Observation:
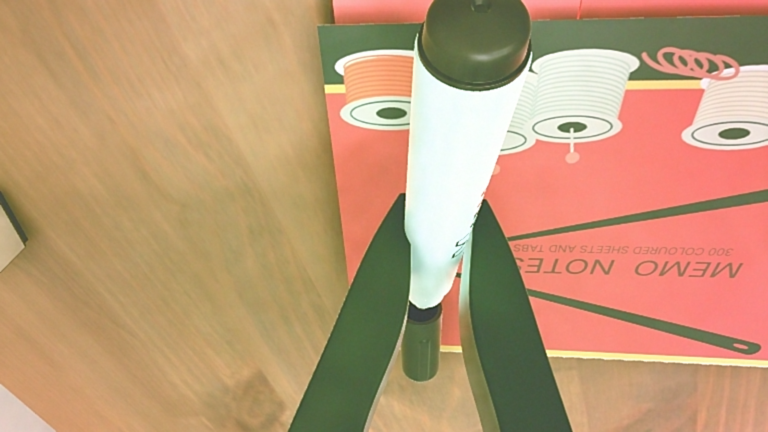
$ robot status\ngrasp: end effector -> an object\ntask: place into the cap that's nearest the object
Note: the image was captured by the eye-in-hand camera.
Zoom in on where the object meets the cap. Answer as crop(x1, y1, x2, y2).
crop(340, 230, 470, 360)
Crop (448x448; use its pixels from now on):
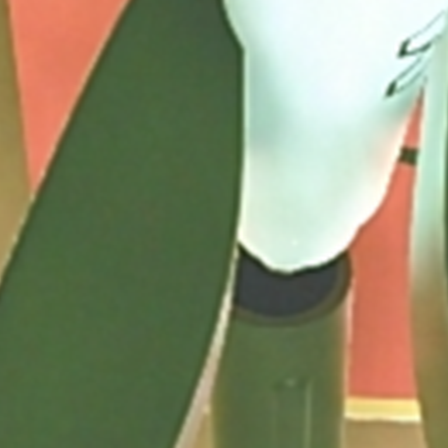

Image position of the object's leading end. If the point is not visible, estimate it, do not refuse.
[282, 256]

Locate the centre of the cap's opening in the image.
[276, 267]

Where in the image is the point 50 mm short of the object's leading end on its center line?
[321, 64]

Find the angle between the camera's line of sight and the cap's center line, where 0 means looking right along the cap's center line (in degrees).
40.3°

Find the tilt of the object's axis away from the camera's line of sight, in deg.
16.1°

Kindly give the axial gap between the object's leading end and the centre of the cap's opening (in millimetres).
4 mm

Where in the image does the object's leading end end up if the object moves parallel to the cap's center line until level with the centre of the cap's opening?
[281, 282]

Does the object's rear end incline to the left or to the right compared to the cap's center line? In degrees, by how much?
right, 3.1°

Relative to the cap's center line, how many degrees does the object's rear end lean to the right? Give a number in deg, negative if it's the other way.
3.1

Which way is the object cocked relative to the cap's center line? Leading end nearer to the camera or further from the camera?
further

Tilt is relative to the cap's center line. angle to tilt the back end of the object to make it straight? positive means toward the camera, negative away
-24.9°

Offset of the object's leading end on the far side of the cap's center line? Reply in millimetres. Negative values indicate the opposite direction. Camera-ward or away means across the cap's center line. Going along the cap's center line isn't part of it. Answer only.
-2

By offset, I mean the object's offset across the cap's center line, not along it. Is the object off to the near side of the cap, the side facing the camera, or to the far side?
near
